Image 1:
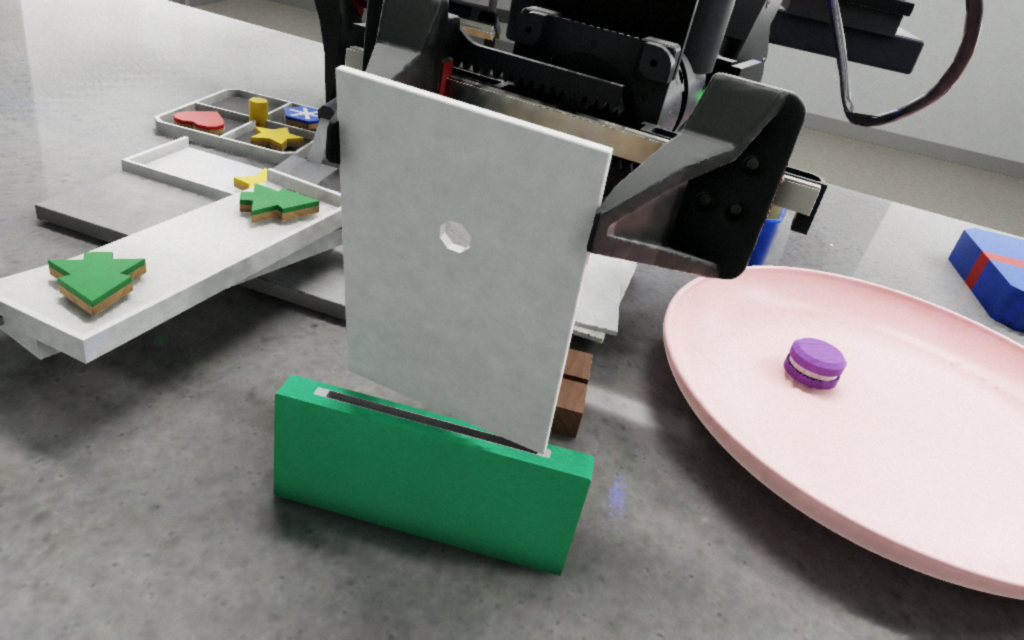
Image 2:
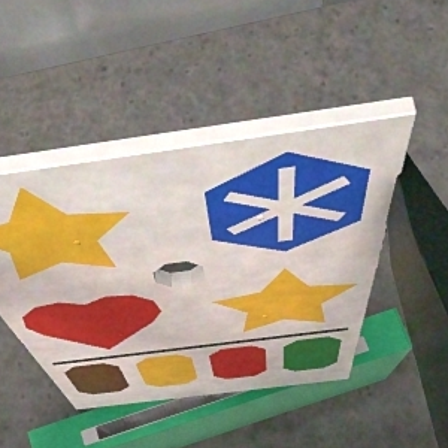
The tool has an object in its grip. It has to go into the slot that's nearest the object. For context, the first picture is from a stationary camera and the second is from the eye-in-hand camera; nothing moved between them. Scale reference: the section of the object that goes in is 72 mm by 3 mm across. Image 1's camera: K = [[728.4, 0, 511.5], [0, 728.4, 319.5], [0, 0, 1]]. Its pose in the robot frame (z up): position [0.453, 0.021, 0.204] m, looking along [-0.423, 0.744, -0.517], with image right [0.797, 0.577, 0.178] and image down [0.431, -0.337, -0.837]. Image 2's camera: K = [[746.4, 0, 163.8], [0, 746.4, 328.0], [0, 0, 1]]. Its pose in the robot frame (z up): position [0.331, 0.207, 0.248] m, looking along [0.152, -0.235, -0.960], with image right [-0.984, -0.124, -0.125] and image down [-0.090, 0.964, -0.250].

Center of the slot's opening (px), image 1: (431, 421)

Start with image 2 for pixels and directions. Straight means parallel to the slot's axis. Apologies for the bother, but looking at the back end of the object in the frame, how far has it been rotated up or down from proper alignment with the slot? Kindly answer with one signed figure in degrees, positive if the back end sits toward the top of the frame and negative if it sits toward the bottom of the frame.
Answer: +9°

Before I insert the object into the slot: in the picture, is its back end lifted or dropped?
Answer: Lifted
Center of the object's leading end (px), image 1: (443, 408)

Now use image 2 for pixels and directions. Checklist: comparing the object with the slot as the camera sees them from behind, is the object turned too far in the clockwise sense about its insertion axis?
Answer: Yes
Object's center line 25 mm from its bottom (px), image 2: (200, 354)
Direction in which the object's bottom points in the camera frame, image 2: [0.14, 0.40, 0.91]
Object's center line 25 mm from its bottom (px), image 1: (448, 352)
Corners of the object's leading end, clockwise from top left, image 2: (76, 399), (345, 368), (347, 379), (77, 409)
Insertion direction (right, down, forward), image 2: [0.13, 0.25, 0.96]
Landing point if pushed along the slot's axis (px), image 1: (441, 425)
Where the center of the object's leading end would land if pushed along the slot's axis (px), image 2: (211, 393)
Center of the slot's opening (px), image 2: (223, 391)
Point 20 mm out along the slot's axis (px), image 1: (439, 373)
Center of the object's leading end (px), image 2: (209, 389)
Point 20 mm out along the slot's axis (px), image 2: (219, 377)
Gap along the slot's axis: 7 mm

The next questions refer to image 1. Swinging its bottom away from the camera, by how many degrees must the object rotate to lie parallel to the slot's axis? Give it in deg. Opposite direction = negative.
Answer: -8

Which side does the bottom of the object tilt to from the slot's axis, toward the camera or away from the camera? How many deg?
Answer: 8° away

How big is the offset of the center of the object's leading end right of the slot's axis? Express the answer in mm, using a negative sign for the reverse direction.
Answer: 3

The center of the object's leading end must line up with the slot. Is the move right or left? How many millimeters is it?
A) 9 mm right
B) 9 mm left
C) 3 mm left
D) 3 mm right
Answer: C

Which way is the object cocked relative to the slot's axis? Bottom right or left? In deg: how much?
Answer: 3° right

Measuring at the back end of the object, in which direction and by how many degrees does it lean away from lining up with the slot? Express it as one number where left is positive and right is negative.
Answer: +3°
